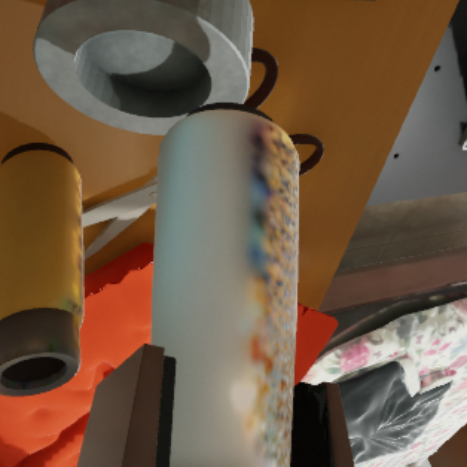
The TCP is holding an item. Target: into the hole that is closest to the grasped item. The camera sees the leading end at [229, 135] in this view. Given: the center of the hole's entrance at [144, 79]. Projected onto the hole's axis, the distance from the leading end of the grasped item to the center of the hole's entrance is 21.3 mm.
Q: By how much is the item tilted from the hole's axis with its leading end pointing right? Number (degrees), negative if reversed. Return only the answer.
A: -1

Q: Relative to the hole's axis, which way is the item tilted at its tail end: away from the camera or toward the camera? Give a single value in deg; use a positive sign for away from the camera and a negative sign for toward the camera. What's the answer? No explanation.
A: -7

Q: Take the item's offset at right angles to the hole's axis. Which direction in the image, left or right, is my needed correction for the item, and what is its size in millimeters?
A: Left, 30.0 mm

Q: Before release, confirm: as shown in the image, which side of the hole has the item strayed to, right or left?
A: Right

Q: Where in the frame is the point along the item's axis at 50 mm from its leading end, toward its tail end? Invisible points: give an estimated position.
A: [224, 283]

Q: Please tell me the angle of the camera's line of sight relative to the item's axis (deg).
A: 50 degrees

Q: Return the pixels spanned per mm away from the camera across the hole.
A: 1.8

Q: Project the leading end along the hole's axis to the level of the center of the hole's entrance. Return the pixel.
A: [234, 82]
